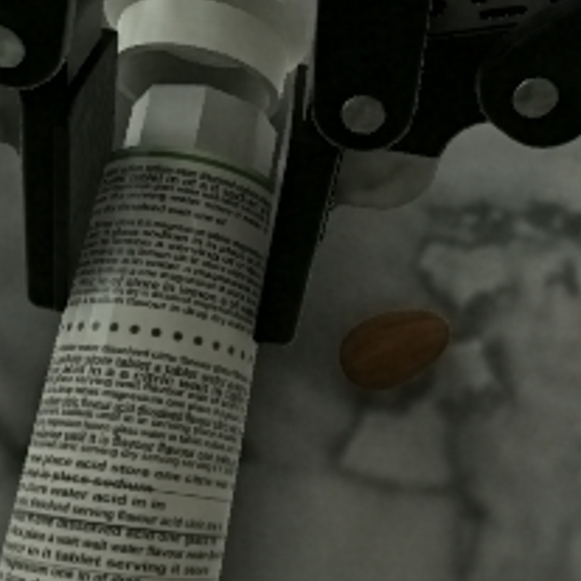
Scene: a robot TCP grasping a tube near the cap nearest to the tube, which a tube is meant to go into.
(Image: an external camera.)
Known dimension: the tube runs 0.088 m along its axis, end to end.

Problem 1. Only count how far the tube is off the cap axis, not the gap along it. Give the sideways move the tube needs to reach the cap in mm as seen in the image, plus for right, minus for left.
-2.7 mm
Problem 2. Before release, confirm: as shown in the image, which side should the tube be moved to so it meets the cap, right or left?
Left
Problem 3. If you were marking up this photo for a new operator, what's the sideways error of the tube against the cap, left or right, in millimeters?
Right, 2.7 mm
